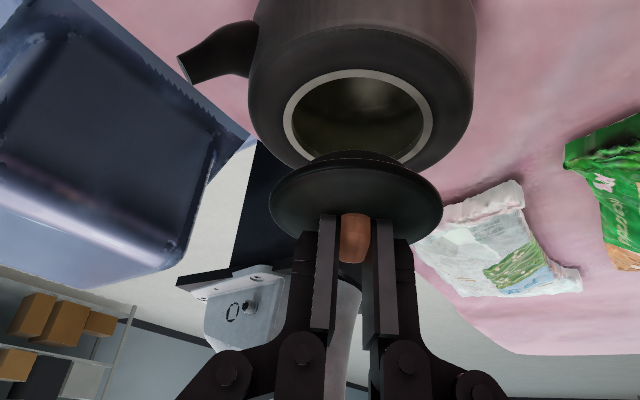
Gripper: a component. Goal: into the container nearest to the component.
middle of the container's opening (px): (356, 129)
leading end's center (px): (355, 185)
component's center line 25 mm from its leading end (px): (352, 248)
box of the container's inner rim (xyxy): [291, 77, 423, 169]
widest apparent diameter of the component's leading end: 115 px
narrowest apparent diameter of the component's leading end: 65 px
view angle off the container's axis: 48 degrees
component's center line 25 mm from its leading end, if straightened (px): (352, 248)
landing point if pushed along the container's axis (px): (357, 134)
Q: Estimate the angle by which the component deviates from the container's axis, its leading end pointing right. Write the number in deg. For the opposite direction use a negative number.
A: 0
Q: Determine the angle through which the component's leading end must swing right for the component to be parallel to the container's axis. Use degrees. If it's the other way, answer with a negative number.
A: 0
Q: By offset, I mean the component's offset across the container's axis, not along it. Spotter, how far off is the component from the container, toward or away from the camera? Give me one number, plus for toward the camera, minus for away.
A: -2.7 mm
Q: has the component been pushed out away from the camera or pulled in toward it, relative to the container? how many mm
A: pushed out away from the camera, 2.7 mm
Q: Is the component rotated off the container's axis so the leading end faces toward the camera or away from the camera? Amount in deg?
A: 0 degrees
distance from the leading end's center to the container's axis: 2.8 mm
